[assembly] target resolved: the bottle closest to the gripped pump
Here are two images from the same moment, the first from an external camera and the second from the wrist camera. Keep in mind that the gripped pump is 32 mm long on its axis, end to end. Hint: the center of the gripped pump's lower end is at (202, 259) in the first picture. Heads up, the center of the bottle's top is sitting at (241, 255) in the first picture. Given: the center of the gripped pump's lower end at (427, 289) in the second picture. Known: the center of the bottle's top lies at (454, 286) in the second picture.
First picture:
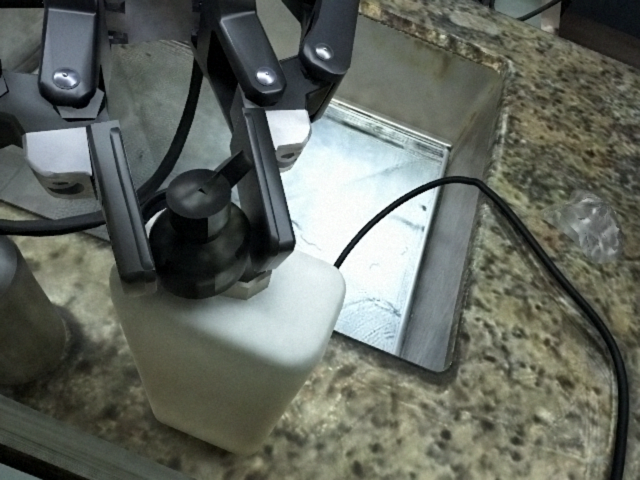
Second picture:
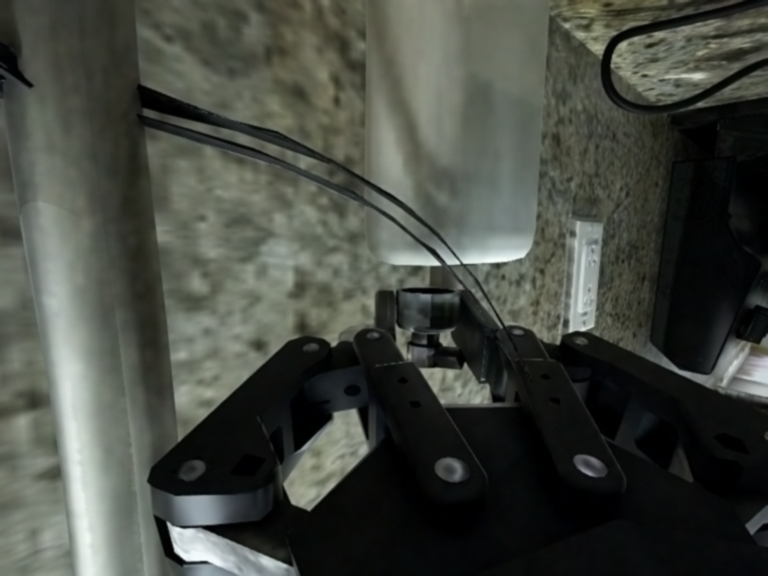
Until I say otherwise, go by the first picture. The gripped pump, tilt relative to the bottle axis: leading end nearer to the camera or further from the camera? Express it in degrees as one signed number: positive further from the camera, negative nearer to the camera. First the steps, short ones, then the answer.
If it were straight, the gripped pump would be seen about 28° from end-on
It's seen about 28° from end-on
Its rear end leans 28 - 28 = 0°
=> 0
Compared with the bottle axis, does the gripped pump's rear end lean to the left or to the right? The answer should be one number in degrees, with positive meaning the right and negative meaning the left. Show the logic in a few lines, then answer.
Leading end at (202, 259)
30 mm back along its center line: (199, 194)
If it were straight, that would be at (202, 193)
The difference has a component of 2.3 px to the left
At about 4.76 px/mm, that's 2.3 / 4.76 = 0.5 mm
Its rear end leans asin(0.5 / 30) = 1° that way, so its leading end points to the right
=> -1
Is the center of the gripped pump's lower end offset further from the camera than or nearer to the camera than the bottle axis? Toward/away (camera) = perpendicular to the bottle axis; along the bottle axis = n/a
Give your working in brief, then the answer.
The first picture: leading end at (202, 259), bottle at (241, 255)
The second picture: leading end at (427, 289), bottle at (454, 286)
Let g be the gap along the axis, d the offset away from the first picture's camera, and s the offset to the right in the first picture
s ≈ -10.3 mm
In the first picture it looks -2.3 mm out along the axis: 0.48 g + 0.87 d + 0.07 s = -2.3
In the second picture it looks 1.7 mm out along the axis: 0.99 g + 0.11 d - 0.06 s = 1.7
Solving: g = 1.4 mm, d = -2.6 mm
=> Nearer
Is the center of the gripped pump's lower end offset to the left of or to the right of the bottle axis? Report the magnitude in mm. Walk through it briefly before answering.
Leading end at (202, 259), bottle at (241, 255)
Gap along the axis ≈ 1.3 mm
Pushed straight on, it lands at (202, 261)
Its miss has a component of 38.4 px to the left
Scale that way ≈ 3.71 px/mm
Offset = 38.4 / 3.71 = 10.4 mm
=> Left, 10.4 mm
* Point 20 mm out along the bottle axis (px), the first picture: (246, 216)
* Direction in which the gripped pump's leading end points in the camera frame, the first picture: [-0.19, 0.50, 0.84]
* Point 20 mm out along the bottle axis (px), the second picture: (451, 334)
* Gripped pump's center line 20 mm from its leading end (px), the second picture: (425, 338)
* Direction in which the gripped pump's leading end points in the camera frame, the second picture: [0.04, -0.99, -0.13]
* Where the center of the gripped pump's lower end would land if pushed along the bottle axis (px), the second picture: (427, 285)
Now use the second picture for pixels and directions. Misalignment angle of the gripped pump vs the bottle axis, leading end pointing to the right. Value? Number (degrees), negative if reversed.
1
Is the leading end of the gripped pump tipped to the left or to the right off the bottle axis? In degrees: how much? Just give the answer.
Right, 1°
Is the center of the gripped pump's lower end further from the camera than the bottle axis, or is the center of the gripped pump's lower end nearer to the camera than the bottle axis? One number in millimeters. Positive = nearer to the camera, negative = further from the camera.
2.9
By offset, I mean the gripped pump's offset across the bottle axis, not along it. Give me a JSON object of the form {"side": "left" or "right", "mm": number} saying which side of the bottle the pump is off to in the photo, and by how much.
{"side": "left", "mm": 10.2}
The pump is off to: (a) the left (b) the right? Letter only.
a
